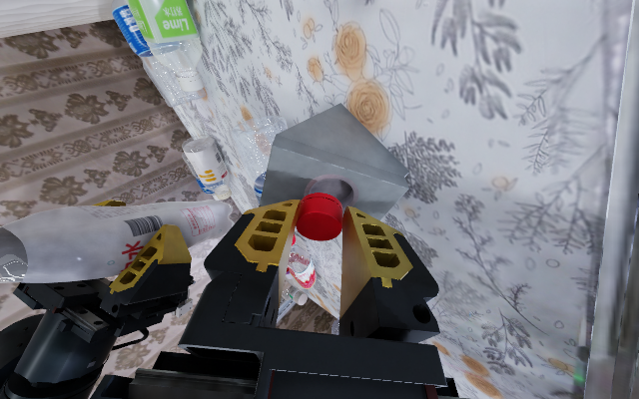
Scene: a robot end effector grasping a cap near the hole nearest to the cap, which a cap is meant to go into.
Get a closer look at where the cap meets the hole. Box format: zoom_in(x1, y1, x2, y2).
zoom_in(270, 130, 380, 240)
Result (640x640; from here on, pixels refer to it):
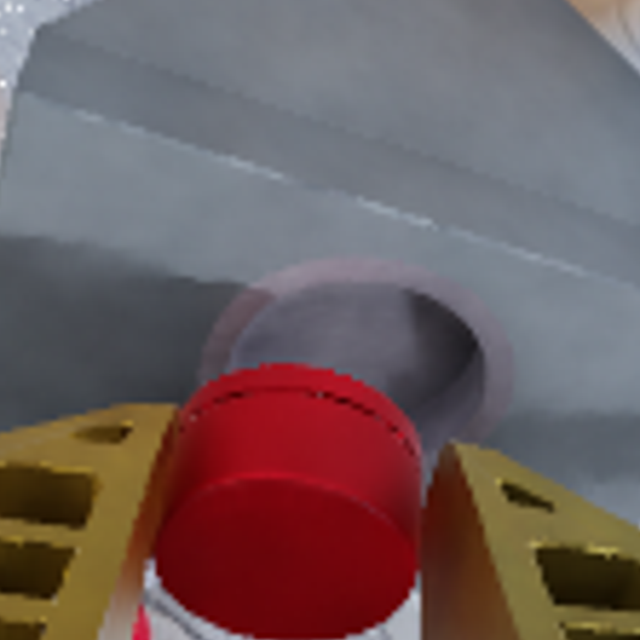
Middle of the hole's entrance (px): (354, 382)
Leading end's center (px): (295, 455)
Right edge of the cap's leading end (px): (422, 464)
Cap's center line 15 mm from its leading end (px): (282, 557)
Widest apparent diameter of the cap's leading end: 252 px
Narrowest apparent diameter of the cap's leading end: 172 px
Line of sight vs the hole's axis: 44 deg
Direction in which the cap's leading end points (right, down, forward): [0.10, -0.70, 0.71]
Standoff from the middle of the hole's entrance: 20 mm
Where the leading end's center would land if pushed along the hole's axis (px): (300, 338)
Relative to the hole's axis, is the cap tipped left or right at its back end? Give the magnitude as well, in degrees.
Left, 3 deg
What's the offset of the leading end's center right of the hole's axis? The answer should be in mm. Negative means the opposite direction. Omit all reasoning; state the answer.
-7
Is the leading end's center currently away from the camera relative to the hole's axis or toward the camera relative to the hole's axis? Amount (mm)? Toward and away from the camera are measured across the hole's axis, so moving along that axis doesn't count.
Toward, 8 mm
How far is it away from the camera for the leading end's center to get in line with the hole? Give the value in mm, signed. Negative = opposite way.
8
